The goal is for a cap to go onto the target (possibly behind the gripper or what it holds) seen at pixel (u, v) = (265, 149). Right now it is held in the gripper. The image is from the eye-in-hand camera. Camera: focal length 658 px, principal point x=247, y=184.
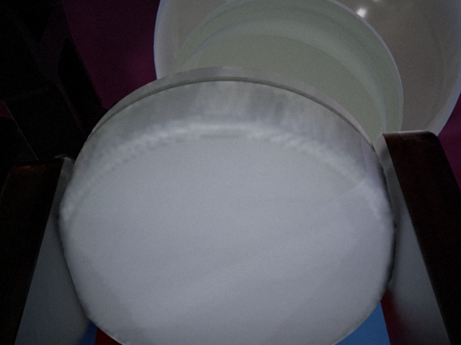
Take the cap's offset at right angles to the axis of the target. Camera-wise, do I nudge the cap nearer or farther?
nearer
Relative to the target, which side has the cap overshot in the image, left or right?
Left
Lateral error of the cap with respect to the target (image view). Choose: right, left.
Left
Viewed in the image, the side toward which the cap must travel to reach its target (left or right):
Right
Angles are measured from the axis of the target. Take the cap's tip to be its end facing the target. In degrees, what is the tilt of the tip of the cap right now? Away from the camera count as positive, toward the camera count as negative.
-3°
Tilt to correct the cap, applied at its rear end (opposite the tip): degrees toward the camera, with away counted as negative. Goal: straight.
3°
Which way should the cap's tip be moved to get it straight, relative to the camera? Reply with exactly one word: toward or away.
away
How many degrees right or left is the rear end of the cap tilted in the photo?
13° right.
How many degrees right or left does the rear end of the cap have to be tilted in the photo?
13° left.
